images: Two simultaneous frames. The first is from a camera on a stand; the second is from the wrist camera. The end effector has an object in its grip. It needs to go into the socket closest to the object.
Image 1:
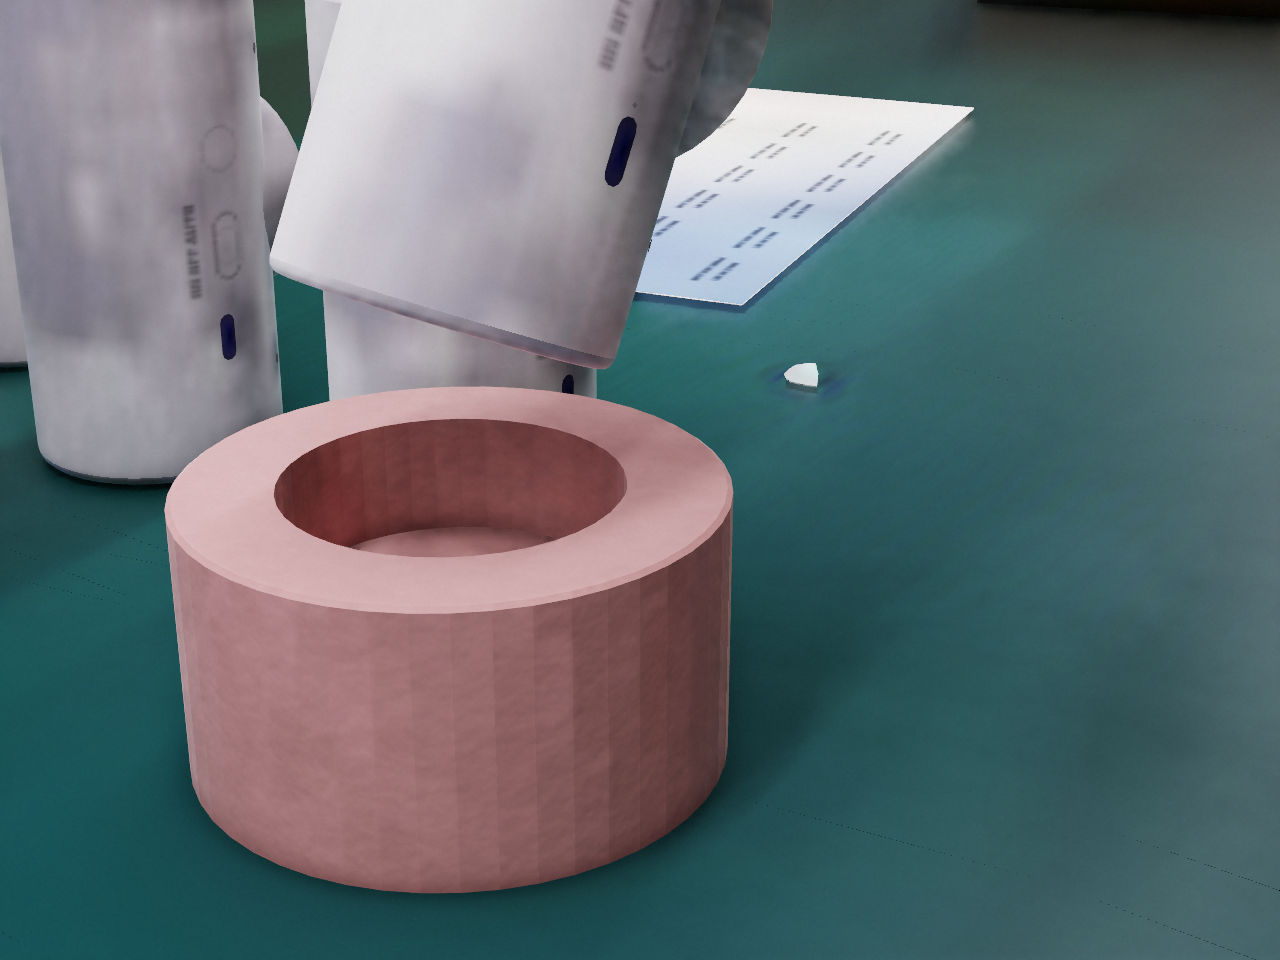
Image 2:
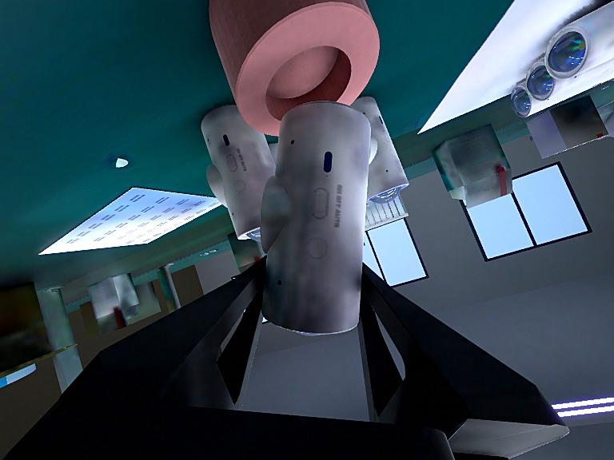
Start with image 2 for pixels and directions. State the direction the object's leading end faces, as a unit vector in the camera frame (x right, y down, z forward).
[0.08, -0.99, 0.07]
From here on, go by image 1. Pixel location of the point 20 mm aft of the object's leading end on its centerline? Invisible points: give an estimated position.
(482, 177)
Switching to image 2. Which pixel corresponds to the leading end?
(324, 131)
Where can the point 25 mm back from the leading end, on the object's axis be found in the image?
(320, 176)
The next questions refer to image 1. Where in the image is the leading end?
(440, 321)
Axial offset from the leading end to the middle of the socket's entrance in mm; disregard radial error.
23.6 mm
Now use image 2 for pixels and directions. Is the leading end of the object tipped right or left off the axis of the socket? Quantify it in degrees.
24 degrees right
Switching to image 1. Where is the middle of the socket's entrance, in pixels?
(451, 482)
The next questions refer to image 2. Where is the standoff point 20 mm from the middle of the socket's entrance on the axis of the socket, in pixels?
(321, 125)
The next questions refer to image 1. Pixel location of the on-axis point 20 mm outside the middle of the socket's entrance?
(446, 346)
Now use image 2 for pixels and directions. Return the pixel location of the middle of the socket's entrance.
(308, 92)
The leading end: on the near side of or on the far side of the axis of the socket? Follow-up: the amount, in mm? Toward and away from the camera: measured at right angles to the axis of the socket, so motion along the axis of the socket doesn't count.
0.5 mm to the far side
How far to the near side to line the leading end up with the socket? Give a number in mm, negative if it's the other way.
0.5
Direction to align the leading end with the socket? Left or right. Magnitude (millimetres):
0.6 mm left
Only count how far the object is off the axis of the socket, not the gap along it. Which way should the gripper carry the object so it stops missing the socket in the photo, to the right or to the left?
It should carry it to the left.
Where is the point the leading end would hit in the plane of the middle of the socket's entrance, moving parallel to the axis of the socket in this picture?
(309, 92)
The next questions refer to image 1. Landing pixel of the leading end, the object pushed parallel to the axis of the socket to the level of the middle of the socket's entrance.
(446, 483)
